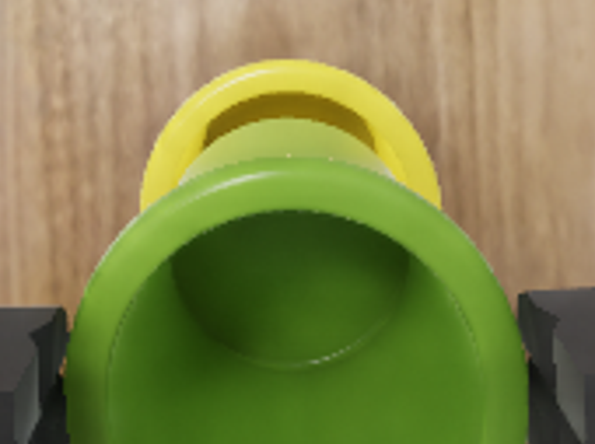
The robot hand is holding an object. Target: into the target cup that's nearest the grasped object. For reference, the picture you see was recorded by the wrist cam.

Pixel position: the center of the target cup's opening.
(289, 218)
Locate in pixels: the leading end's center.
(288, 241)
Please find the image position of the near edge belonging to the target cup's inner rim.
(288, 91)
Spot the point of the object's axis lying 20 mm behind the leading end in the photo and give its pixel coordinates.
(291, 315)
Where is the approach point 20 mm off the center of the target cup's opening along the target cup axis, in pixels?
(290, 263)
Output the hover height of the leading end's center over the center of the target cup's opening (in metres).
0.0170
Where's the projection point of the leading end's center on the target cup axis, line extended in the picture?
(290, 255)
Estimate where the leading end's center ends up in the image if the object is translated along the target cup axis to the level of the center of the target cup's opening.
(288, 205)
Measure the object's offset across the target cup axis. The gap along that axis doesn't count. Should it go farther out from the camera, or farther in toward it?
Farther out from the camera, 2.1 mm.
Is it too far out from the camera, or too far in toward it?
Too far in toward the camera, 2.1 mm.
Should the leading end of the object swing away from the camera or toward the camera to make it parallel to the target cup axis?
away
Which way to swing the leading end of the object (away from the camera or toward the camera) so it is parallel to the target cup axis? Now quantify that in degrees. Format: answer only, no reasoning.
5° away
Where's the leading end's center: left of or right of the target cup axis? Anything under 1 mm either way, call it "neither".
neither
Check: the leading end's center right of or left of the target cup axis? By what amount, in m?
0.0002 m left
